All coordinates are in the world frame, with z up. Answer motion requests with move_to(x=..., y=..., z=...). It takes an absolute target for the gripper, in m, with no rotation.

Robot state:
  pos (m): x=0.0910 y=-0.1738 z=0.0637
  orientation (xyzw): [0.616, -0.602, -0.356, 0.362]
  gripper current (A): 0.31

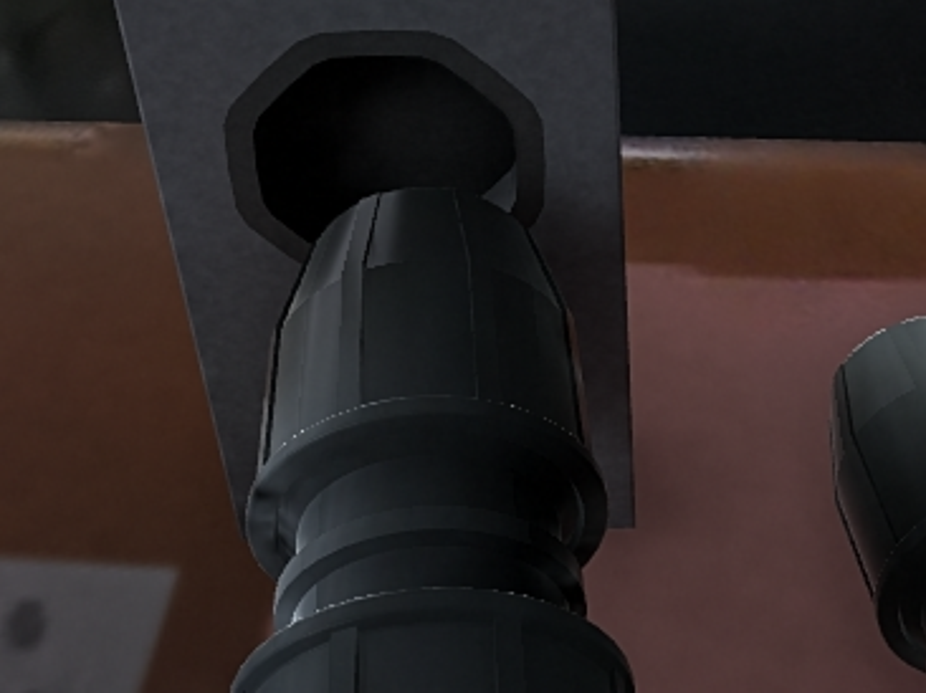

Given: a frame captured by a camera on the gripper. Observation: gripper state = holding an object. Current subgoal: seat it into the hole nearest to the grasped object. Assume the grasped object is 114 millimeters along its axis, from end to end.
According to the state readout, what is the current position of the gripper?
x=0.0910 y=-0.1738 z=0.0637
